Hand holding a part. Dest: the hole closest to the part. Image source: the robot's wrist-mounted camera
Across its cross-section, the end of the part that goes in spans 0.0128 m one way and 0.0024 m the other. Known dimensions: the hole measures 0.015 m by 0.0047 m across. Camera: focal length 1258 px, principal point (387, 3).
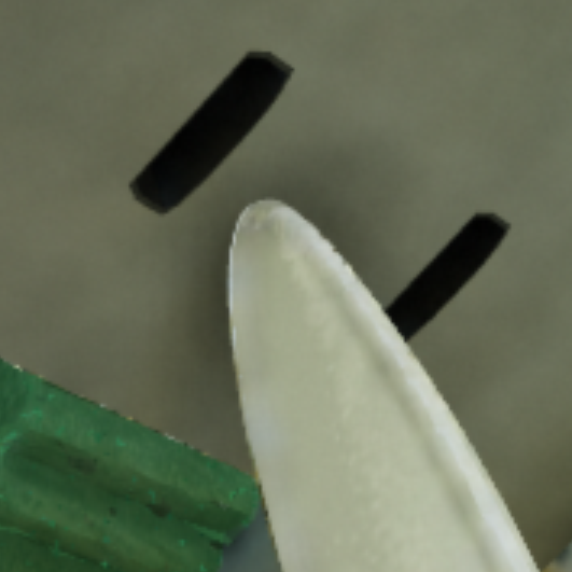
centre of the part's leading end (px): (252, 208)
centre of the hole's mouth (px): (212, 133)
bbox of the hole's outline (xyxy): [136, 57, 284, 205]
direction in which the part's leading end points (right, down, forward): [-0.32, -0.45, 0.84]
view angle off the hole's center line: 33.4°
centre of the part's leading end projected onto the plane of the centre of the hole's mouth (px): (245, 192)
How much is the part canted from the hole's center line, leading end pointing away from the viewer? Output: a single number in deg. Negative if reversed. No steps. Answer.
-1.3
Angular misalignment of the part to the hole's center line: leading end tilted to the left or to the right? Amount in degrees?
1.4° right
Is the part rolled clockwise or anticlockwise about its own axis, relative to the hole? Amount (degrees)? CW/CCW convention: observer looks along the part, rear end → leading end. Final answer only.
5.6° clockwise
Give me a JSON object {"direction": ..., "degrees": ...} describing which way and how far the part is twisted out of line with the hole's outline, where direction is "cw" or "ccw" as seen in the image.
{"direction": "cw", "degrees": 5.6}
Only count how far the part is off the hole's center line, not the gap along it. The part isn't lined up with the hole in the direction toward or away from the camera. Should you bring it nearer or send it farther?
Nearer
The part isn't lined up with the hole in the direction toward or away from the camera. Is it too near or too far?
Too far
